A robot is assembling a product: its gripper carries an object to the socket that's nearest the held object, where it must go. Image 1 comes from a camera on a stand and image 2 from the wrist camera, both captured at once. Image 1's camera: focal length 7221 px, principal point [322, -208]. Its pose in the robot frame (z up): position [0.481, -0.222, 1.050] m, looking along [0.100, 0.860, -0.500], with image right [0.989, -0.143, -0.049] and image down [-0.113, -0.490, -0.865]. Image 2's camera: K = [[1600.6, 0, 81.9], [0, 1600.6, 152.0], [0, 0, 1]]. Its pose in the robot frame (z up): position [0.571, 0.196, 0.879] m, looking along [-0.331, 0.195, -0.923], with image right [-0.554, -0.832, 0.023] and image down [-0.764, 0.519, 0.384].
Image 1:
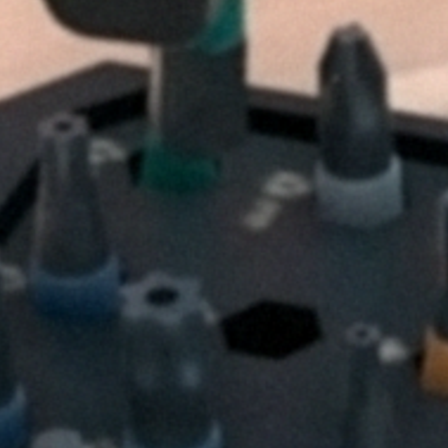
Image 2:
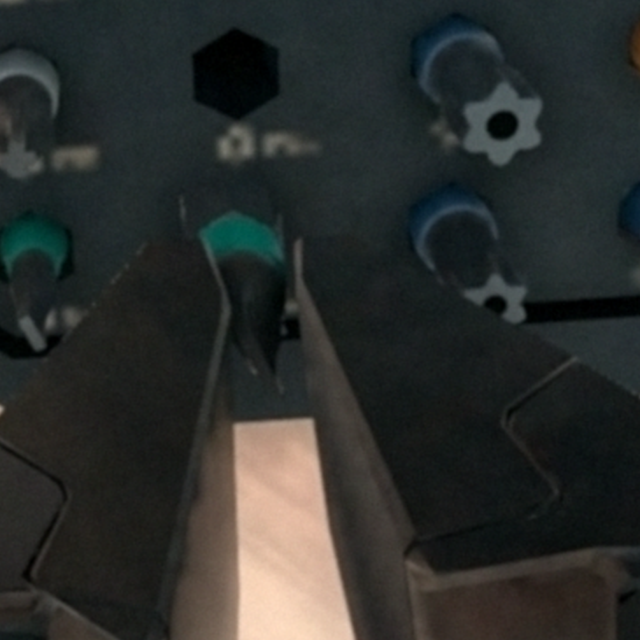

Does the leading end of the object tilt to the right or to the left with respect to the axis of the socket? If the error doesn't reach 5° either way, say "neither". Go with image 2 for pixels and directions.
neither
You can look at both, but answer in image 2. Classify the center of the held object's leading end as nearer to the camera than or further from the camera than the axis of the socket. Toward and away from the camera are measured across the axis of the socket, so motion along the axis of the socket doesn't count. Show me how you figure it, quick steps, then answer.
Image 2: leading end at [223, 210], socket at [235, 74]
Image 1: leading end at [199, 140], socket at [271, 329]
Let g be the gap along the axis, d the offset away from image 2's camera, and s the offset to the right in image 2
s ≈ -3.9 mm
In image 2 it looks 9.5 mm out along the axis: 0.36 g + 0.93 d + 0.04 s = 9.5
In image 1 it looks 13.8 mm out along the axis: 0.83 g + 0.11 d - 0.55 s = 13.8
Solving: g = 13.4 mm, d = 5.2 mm
=> Further
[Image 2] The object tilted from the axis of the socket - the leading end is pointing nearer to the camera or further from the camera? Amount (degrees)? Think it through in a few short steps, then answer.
If it were straight, the object would be seen about 25° from end-on
It's seen about 22° from end-on
Its rear end leans 25 - 22 = 3° nearer to the camera, so its leading end points further from the camera
=> Further, 3°
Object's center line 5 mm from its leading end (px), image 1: [200, 81]
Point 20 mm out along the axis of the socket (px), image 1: [257, 94]
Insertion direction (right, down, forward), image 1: [0.05, 0.86, 0.50]
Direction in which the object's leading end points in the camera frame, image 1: [-0.02, 0.86, 0.51]
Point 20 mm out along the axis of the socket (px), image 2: [267, 170]
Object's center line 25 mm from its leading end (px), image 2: [258, 358]
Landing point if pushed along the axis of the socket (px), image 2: [206, 143]
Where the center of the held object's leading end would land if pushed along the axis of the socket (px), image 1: [210, 296]
